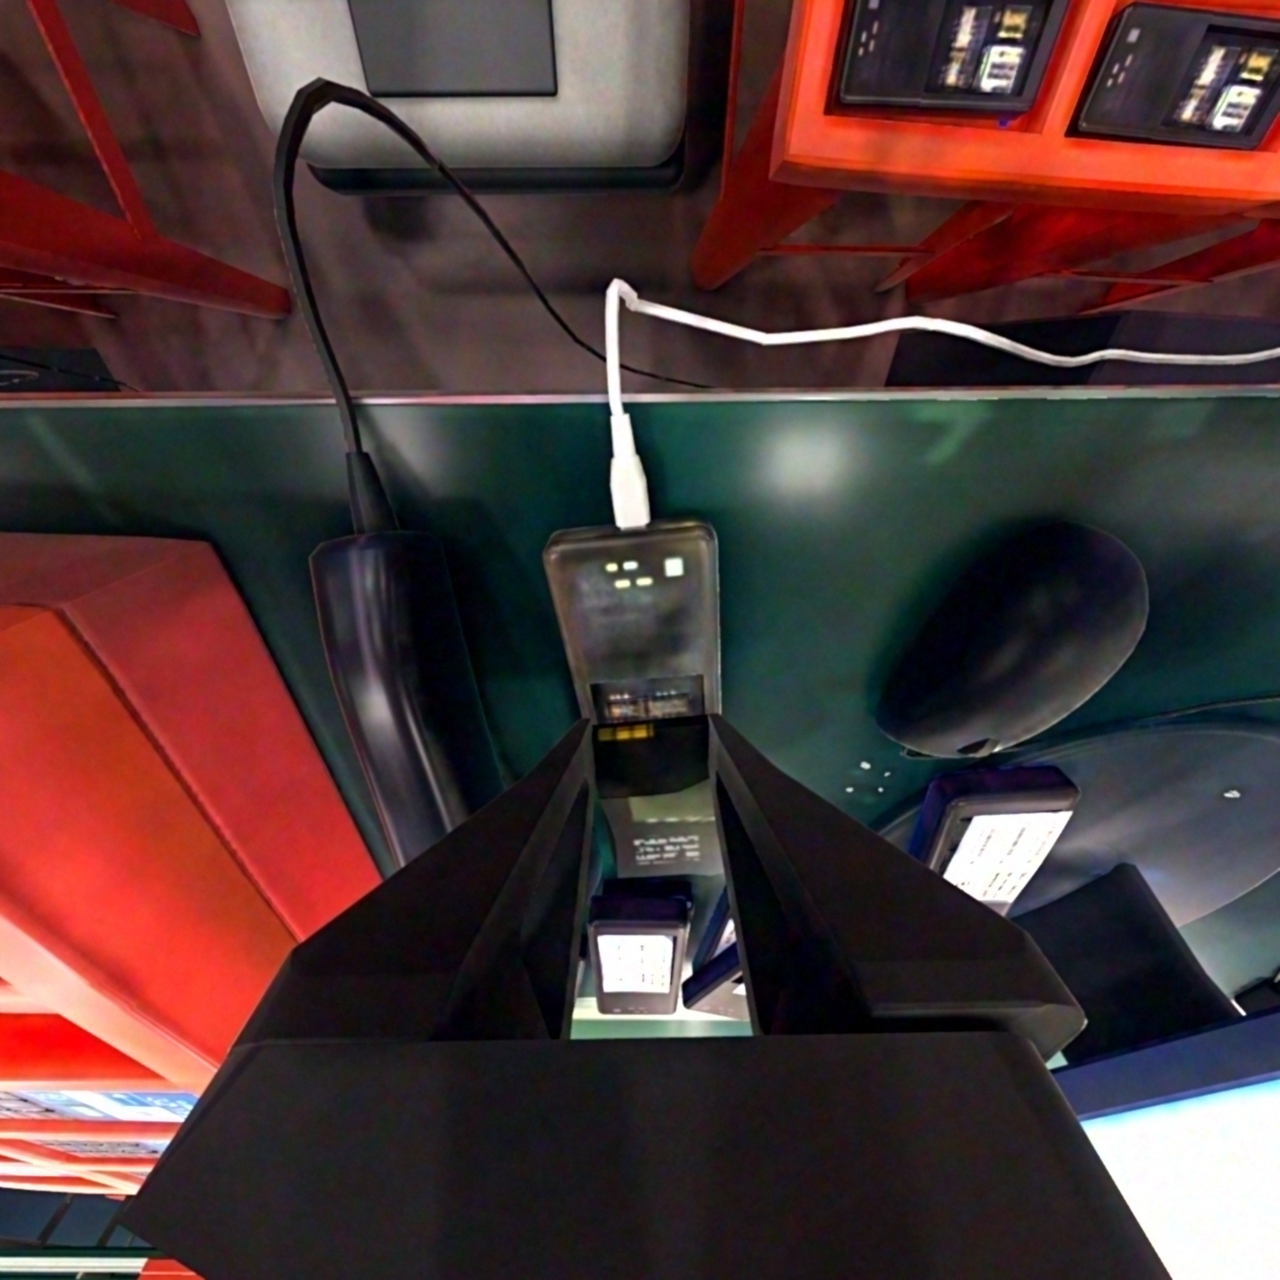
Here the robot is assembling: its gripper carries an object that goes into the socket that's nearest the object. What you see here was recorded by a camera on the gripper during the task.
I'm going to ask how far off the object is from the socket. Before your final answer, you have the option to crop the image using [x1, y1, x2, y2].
[470, 610, 780, 920]
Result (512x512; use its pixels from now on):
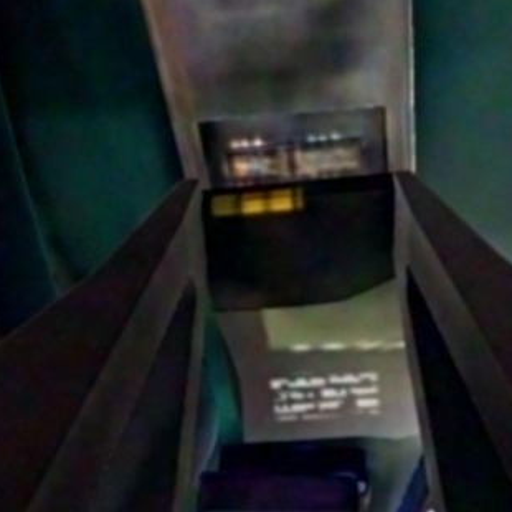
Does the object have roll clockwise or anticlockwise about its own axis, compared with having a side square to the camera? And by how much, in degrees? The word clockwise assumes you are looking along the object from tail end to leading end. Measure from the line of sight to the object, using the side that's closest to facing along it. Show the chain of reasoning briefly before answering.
Across its leading end, its midline runs from (217, 303) to (405, 288)
Square to the camera, that would run from (216, 298) to (405, 294)
So it's rolled about 5° anticlockwise
Final answer: Anticlockwise, 5 degrees
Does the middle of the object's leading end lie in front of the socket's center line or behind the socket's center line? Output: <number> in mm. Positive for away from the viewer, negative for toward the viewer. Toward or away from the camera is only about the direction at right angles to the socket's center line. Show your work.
Leading end at (310, 296), socket at (304, 217)
Gap along the axis ≈ 23.9 mm
Pushed straight in, it lands at (307, 200)
Its miss has a component of 16.7 px toward the viewer
Scale that way ≈ 3.43 px/mm
Offset = 16.7 / 3.43 = 4.9 mm
Final answer: -4.9
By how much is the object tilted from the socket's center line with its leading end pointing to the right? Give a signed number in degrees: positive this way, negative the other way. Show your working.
Leading end at (310, 296)
10 mm back along its center line: (312, 341)
If it were straight, that would be at (312, 345)
The difference has a component of 0.2 px to the left
At about 5.96 px/mm, that's 0.2 / 5.96 = 0.0 mm
Its tail end leans asin(0.0 / 10) = 0° that way
Final answer: 0
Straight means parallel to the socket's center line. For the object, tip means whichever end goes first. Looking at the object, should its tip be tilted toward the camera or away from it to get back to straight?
toward
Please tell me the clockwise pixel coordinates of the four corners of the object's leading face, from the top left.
(191, 188), (398, 168), (411, 387), (239, 399)
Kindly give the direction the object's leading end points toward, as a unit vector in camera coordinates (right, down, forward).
[0.01, -0.46, 0.89]
